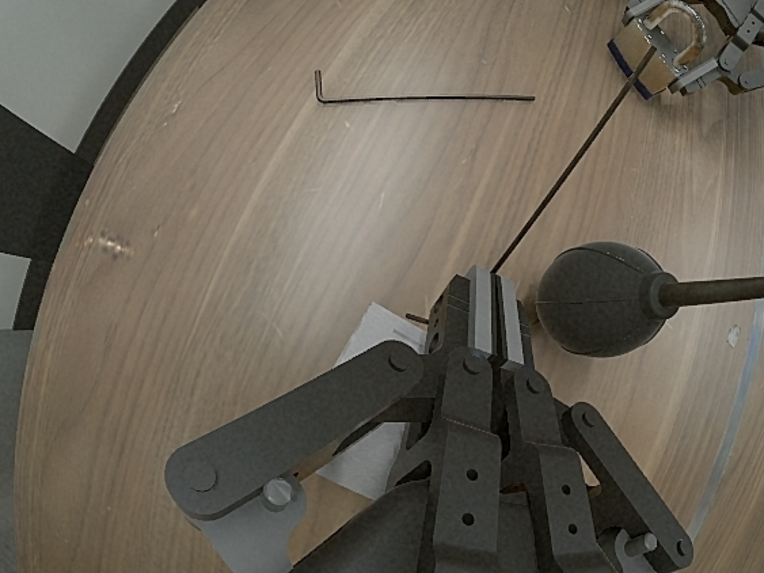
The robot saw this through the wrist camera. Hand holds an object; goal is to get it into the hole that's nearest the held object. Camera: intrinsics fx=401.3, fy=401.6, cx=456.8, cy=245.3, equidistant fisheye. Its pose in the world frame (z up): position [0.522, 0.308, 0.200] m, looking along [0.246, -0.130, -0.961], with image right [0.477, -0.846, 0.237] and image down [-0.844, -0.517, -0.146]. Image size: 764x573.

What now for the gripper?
Swing the object's rear end 14 degrees to the far side, pivoting on its leading end. Turn it 16 degrees clockwise, as seen from its rear end. Shift the object 2.4 mm to the near side. Then push it straight in.
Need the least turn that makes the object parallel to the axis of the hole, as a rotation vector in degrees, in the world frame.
[1, 13, -2]
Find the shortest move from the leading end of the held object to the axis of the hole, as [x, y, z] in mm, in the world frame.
[-1.3, 0.1, 2.0]
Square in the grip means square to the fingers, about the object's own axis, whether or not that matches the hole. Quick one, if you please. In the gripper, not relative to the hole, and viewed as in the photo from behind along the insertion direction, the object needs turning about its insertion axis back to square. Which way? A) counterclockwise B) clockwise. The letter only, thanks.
B
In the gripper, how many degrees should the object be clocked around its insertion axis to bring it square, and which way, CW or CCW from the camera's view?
8° CW
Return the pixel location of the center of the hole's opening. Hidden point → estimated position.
x=416, y=343
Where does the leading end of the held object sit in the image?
x=427, y=324
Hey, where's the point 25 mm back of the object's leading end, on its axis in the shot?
x=459, y=279
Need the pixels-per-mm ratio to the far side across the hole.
1.4
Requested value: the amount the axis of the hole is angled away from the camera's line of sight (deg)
57
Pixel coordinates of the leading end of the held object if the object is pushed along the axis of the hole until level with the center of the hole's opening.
x=417, y=339
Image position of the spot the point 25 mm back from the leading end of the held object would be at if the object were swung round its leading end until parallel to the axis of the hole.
x=464, y=272
